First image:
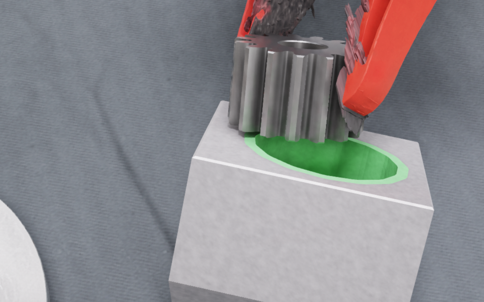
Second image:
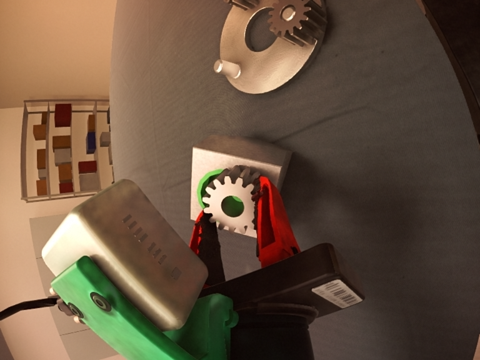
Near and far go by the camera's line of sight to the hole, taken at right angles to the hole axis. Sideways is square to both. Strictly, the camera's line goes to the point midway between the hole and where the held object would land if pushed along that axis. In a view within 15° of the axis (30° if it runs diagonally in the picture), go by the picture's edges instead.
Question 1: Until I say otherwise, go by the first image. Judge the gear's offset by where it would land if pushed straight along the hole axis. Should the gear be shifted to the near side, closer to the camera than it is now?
Yes
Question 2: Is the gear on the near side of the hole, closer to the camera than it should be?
No
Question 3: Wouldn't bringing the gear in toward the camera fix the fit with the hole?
Yes
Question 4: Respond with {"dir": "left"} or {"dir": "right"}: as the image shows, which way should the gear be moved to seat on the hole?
{"dir": "right"}
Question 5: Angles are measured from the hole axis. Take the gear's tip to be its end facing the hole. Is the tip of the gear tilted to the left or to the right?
The tip is tilted to the right.
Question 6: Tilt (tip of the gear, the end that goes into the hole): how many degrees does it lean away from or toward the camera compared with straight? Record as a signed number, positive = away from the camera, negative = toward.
-2°
